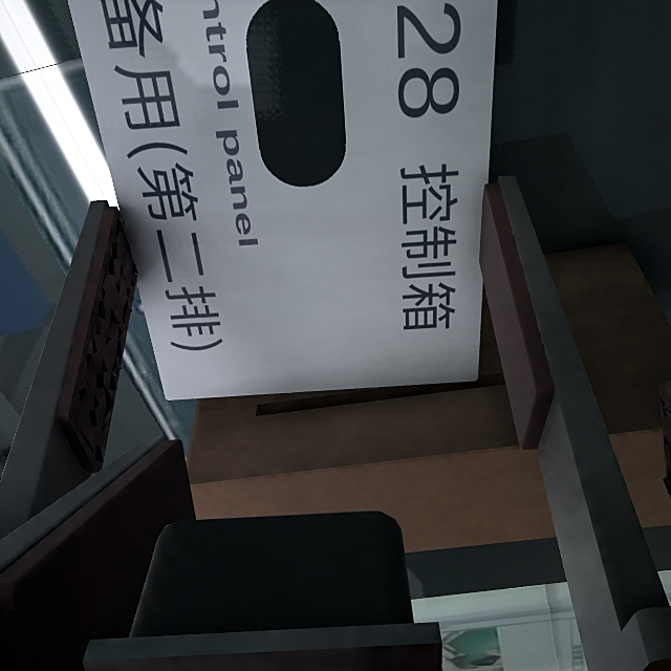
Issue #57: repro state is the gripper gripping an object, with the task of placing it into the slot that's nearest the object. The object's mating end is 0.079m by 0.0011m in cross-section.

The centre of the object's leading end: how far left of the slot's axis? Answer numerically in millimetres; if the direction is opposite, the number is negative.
22.8
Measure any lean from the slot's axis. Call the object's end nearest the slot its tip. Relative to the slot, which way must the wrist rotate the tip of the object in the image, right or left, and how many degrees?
Right, 7 degrees
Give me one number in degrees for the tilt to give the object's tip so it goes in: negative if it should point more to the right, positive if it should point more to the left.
-7°
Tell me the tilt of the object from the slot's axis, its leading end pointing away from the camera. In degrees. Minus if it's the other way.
-5
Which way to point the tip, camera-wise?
Away from the camera.
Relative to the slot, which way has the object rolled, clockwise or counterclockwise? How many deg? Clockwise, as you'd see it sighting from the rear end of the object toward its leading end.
2° counterclockwise
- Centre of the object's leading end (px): (321, 390)
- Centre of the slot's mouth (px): (412, 390)
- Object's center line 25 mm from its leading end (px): (313, 306)
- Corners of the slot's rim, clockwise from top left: (256, 404), (575, 362), (579, 374), (255, 416)
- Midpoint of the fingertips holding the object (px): (305, 226)
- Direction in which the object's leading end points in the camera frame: [0.06, 0.82, 0.56]
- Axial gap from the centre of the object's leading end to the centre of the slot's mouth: 4.9 mm
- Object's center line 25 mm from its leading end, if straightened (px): (300, 314)
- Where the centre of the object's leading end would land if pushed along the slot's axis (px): (324, 403)
